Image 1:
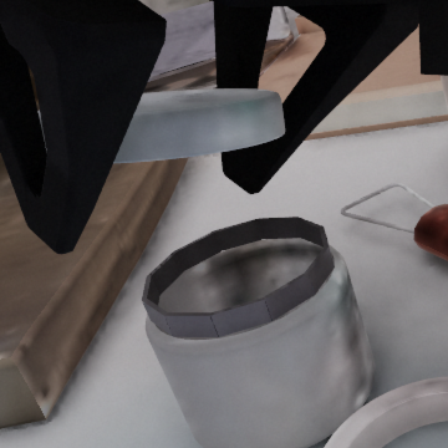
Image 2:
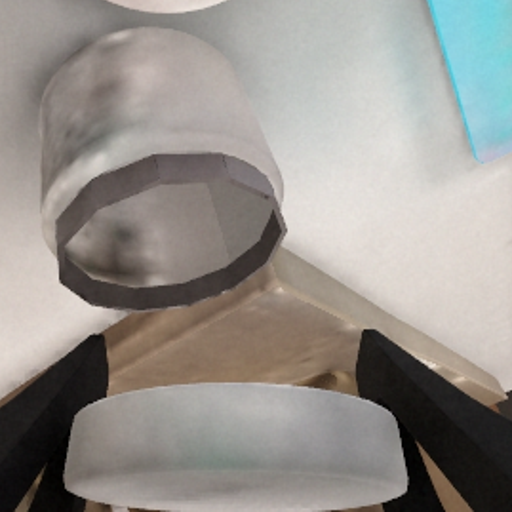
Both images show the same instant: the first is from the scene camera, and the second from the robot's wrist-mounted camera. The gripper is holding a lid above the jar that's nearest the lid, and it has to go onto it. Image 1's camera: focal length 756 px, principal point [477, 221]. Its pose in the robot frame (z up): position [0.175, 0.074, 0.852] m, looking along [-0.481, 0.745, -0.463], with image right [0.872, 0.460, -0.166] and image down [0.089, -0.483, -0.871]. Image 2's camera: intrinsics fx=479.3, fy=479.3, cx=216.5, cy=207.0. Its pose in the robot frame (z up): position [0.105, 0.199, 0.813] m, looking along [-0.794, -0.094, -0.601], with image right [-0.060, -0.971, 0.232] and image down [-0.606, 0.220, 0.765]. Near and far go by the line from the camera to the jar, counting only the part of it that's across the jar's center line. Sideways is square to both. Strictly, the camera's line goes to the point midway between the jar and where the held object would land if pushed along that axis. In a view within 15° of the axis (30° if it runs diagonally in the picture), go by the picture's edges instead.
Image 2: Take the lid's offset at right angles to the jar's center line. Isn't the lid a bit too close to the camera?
No

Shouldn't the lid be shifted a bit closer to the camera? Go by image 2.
Yes

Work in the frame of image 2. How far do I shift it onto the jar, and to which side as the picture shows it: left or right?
3 mm to the left

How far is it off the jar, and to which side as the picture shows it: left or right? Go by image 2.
3 mm to the right
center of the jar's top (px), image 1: [237, 261]
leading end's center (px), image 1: [168, 141]
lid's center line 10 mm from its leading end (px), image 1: [162, 103]
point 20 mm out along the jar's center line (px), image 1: [214, 200]
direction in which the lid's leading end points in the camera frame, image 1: [0.05, 0.96, 0.27]
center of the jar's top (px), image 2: [176, 255]
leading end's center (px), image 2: [233, 432]
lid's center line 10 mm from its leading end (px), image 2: [234, 492]
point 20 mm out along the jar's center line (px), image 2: [193, 334]
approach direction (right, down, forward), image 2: [-0.23, -0.76, 0.60]
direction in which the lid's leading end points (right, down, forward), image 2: [0.01, -0.79, 0.61]
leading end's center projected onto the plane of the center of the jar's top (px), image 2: [192, 263]
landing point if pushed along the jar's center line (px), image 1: [216, 265]
